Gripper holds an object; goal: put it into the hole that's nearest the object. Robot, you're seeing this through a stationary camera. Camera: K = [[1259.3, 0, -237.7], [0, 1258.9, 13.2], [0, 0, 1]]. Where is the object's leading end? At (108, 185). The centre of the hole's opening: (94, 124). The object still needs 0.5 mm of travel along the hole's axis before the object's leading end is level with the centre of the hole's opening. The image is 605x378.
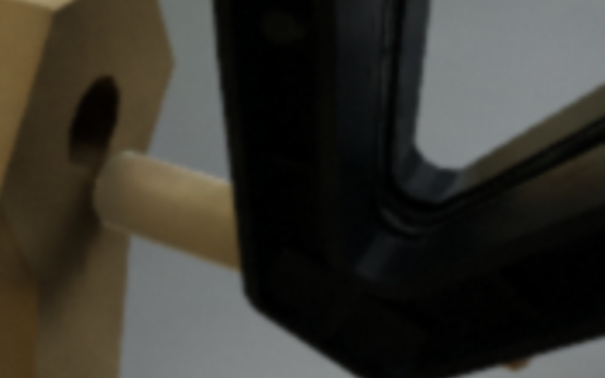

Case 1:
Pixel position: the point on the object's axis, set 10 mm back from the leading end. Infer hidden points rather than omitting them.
(209, 219)
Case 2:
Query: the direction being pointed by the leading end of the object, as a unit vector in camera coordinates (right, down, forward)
[-0.73, -0.21, 0.65]
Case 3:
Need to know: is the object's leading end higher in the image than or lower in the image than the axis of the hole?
lower
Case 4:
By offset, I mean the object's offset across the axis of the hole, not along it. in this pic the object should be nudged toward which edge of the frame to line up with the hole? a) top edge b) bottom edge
a
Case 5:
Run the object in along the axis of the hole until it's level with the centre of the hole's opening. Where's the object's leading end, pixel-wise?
(103, 183)
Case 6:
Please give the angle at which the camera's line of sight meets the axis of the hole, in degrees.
66.1
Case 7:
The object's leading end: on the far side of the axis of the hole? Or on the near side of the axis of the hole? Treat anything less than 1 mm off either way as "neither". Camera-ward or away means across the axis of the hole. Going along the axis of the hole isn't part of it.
far side
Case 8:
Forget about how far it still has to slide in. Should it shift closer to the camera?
Yes
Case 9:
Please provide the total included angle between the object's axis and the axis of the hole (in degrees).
1.1
